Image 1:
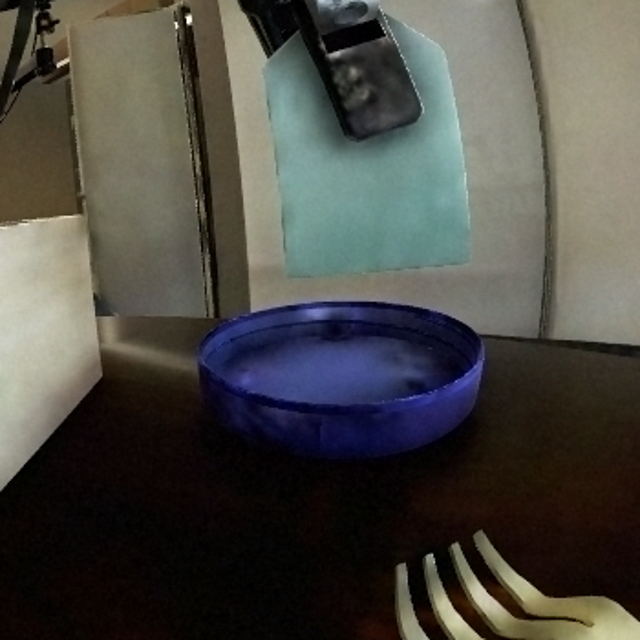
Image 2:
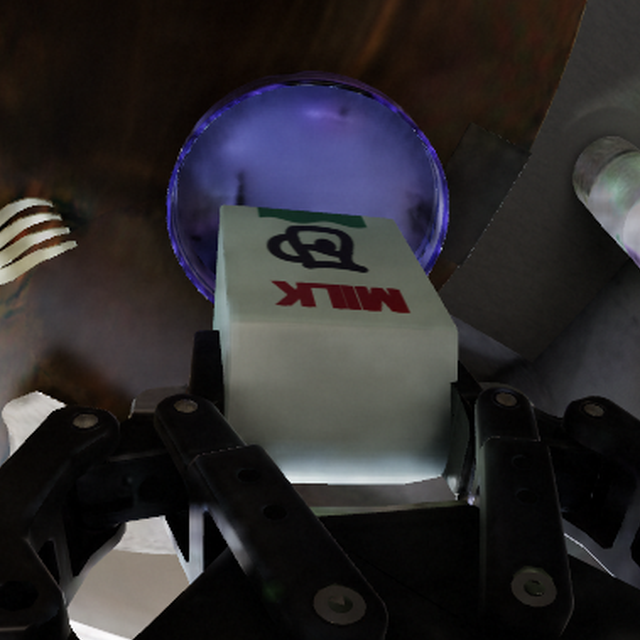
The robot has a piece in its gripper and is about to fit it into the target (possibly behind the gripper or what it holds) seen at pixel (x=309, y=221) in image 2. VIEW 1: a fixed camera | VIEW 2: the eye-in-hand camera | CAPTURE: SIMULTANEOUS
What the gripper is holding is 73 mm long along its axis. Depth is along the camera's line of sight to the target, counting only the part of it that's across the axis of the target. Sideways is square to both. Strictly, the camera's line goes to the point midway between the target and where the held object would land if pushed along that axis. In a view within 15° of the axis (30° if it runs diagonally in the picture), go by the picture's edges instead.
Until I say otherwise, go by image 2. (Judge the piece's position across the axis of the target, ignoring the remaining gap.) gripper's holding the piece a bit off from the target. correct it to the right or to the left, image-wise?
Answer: to the right
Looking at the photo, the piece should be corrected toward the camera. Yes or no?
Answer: Yes
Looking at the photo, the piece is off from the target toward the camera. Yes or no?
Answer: No
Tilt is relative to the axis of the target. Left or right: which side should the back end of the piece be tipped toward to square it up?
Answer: Left
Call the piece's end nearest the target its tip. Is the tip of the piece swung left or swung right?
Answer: It's swung left.
